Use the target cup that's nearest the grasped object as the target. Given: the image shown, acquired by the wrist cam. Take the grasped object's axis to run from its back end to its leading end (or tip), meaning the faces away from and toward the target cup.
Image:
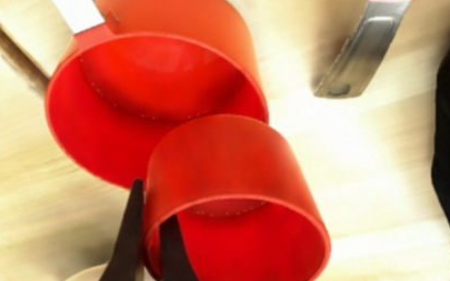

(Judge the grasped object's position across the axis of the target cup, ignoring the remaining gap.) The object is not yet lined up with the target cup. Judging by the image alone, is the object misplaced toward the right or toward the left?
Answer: Toward the right
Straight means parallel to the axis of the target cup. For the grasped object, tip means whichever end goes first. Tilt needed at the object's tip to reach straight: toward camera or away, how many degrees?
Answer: Toward, 5°
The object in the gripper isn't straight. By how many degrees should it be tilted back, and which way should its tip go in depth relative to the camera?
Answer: 5°, tip toward the camera
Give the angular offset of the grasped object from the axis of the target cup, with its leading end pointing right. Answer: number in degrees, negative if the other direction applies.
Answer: -3
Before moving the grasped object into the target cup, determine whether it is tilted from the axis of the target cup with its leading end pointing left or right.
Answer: left
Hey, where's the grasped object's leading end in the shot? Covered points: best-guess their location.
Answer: (220, 167)
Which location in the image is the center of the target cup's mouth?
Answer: (153, 126)
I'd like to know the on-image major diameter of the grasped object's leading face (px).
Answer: 142 px
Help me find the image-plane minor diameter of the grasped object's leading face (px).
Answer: 100 px
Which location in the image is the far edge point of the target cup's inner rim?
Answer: (155, 191)
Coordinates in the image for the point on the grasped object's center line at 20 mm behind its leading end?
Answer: (226, 213)
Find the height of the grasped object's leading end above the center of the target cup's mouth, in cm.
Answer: 1.73 cm
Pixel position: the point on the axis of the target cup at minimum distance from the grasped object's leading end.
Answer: (149, 160)
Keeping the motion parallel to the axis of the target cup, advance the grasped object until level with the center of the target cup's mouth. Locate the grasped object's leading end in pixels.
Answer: (218, 131)
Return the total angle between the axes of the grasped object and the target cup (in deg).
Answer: 6°
